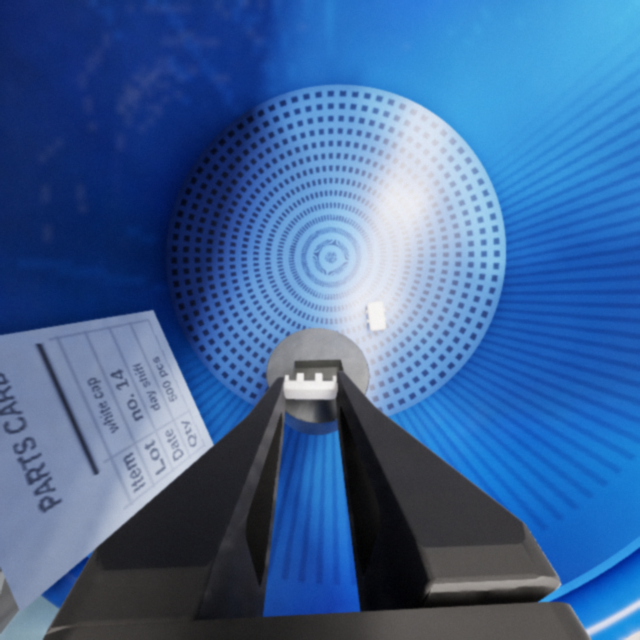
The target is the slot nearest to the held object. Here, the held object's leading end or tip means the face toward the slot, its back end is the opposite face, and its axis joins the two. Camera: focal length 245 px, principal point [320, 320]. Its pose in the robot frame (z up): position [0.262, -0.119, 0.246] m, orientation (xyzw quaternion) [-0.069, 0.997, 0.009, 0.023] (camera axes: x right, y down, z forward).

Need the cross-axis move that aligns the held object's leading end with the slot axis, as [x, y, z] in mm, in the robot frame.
[-1.6, -14.3, -11.7]
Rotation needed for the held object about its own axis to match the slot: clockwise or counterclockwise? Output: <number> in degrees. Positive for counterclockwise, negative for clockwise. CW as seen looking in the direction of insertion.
3
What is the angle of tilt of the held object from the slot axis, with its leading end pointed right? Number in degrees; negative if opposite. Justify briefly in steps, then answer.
Leading end at [310, 393]
10 mm back along its center line: [310, 385]
If it were straight, that would be at [310, 384]
The difference has a component of 0.3 px left
At about 2.25 px/mm, that's 0.3 / 2.25 = 0.1 mm
Its back end leans asin(0.1 / 10) = 1° that way, so its leading end points right
So: 1
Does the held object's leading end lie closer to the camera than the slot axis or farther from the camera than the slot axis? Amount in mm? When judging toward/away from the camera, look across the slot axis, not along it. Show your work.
Leading end at [310, 393], slot at [318, 368]
Gap along the axis ≈ 10.1 mm
Pushed straight in, it lands at [310, 400]
Its miss has a component of 32.6 px closer to the camera
Scale that way ≈ 1.78 px/mm
Offset = 32.6 / 1.78 = 18.3 mm
So: closer, 18.3 mm
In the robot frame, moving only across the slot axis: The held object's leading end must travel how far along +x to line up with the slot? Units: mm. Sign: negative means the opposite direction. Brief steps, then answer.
Move right ≈ 3.0 mm, along [-1.00, -0.06, -0.05]
Move farther from the camera ≈ 18.3 mm, along [0.08, -0.77, -0.63]
x: 3.0 × -1.0 + 18.3 × 0.08 = -1.5 mm
So: -1.5
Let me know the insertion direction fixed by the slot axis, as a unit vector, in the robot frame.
[0.00, 0.63, -0.77]
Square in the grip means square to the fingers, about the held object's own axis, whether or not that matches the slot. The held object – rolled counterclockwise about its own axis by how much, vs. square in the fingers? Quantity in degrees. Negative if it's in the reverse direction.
-1
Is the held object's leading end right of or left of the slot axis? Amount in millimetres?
left, 3.0 mm
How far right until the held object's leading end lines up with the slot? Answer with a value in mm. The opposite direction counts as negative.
3.0
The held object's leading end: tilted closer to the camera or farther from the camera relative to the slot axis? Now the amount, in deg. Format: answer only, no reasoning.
farther, 1 degree
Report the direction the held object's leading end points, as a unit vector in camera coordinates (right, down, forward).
[-0.03, 0.60, 0.80]
